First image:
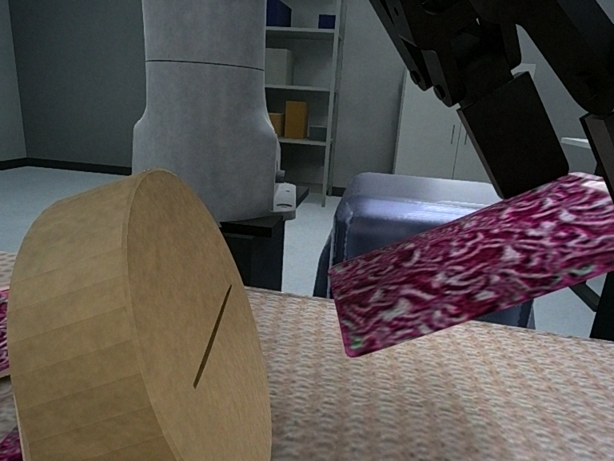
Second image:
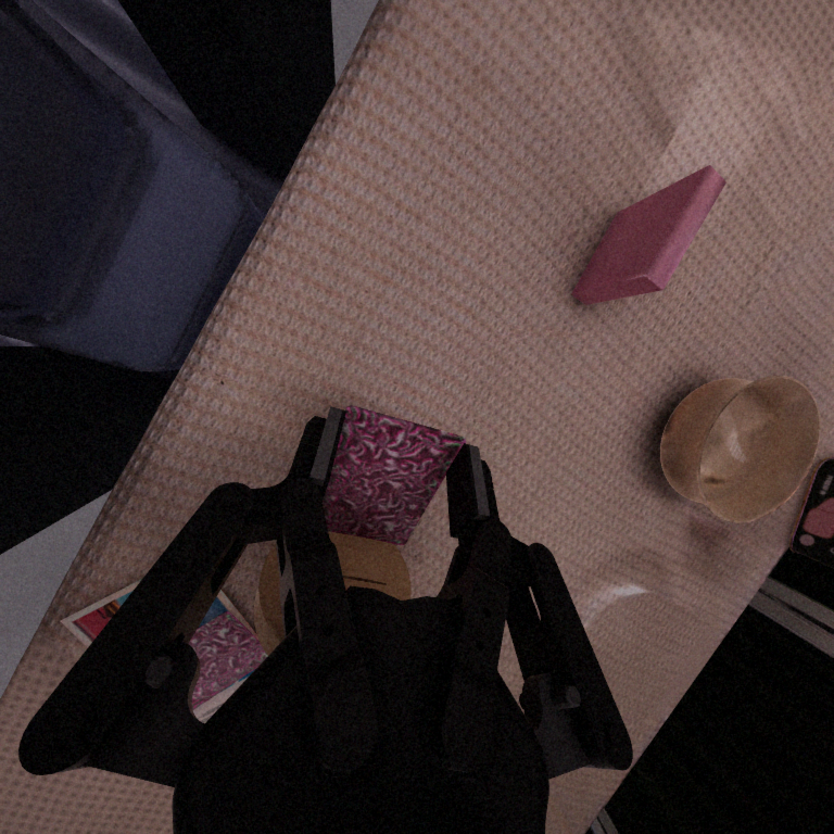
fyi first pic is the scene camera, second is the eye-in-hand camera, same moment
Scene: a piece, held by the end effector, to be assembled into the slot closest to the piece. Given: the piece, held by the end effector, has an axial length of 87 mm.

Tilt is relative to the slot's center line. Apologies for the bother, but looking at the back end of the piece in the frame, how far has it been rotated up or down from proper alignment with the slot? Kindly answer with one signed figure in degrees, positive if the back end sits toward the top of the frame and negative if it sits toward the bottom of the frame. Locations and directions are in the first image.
+3°

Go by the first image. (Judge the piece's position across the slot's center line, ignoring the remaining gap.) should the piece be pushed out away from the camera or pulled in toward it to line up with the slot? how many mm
pulled in toward the camera, 1 mm

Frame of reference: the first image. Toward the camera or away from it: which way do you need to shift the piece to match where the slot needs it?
Toward

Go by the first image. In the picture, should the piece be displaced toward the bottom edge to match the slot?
No

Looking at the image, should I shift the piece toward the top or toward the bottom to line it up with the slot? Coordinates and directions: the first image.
Shift it toward the top of the image.
